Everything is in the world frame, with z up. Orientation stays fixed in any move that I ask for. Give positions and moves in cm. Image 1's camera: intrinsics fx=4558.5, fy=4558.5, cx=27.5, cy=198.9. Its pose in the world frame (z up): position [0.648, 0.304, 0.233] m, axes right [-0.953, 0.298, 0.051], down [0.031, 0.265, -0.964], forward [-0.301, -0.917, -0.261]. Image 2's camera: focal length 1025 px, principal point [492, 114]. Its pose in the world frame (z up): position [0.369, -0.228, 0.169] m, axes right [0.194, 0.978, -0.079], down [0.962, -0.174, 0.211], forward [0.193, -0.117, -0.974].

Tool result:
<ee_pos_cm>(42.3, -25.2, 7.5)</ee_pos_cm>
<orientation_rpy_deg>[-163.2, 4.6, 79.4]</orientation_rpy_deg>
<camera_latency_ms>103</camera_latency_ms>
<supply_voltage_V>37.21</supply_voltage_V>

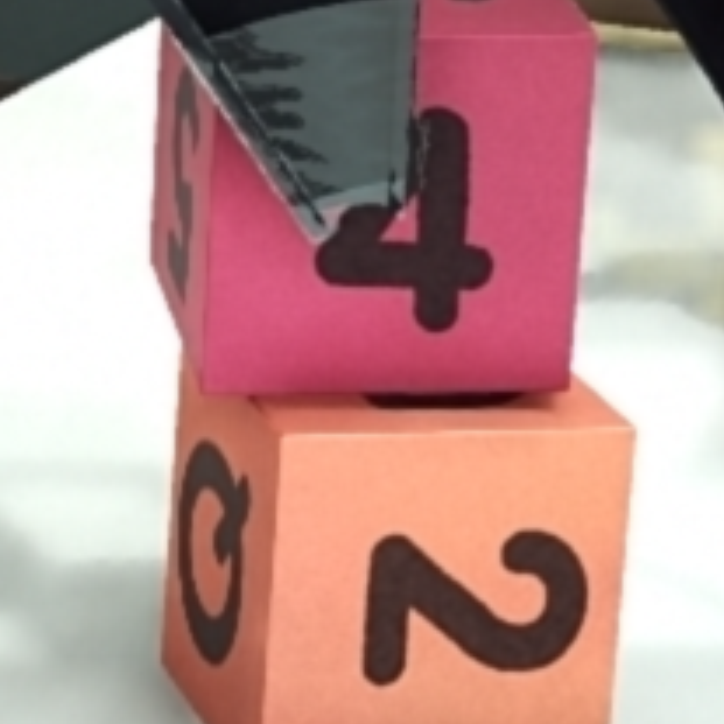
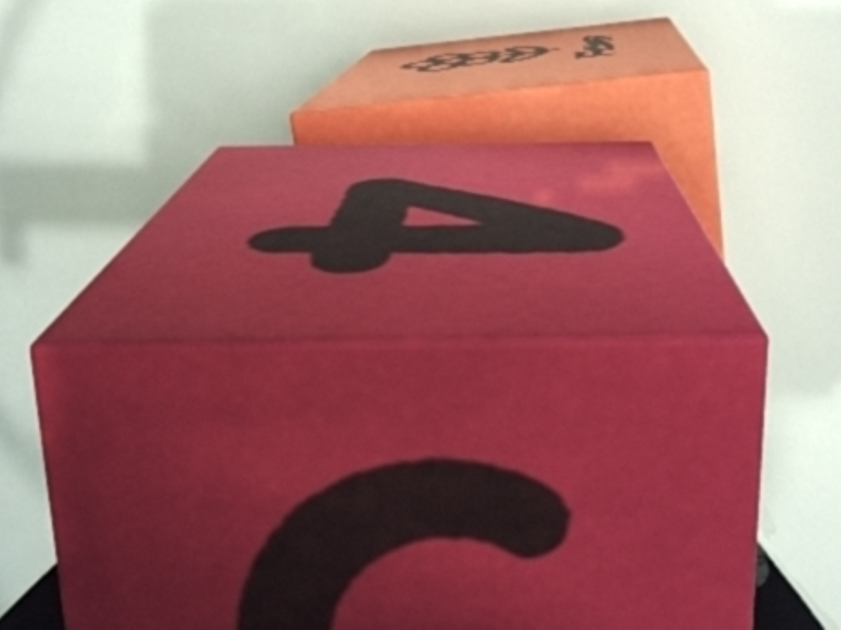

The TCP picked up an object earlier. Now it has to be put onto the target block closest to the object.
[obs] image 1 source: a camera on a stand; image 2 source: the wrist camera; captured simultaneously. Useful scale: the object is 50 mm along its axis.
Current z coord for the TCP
7.5 cm
